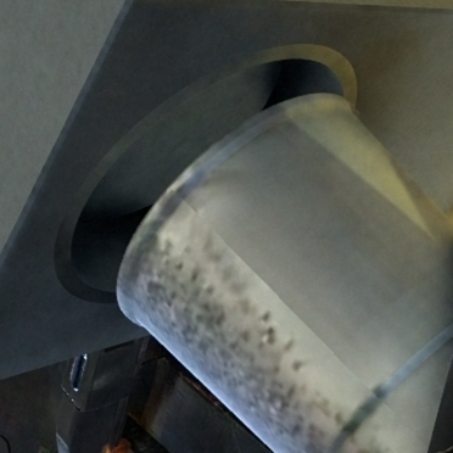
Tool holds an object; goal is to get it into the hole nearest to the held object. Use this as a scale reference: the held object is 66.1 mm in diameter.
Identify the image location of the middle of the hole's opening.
(215, 183)
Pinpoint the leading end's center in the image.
(242, 212)
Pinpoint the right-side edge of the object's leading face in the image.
(355, 107)
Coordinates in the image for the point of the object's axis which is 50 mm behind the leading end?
(405, 383)
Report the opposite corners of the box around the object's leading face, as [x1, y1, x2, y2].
[115, 91, 356, 320]
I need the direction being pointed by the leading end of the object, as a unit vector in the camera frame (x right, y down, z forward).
[-0.64, -0.66, 0.39]
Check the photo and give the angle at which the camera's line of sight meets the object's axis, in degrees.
66 deg
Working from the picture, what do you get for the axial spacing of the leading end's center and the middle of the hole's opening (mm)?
5 mm
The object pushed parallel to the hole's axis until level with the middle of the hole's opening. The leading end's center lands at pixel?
(229, 195)
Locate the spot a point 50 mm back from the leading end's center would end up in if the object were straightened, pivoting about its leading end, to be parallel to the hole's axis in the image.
(392, 395)
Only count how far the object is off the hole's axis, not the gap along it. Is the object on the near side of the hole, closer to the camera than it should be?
No
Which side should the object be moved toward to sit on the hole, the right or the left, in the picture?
left
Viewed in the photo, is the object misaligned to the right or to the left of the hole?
Right
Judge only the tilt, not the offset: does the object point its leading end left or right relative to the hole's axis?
left
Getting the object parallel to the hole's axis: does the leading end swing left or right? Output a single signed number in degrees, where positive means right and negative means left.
4
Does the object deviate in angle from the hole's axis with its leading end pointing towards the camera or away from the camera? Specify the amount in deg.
0 deg
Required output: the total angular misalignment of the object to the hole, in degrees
4 deg
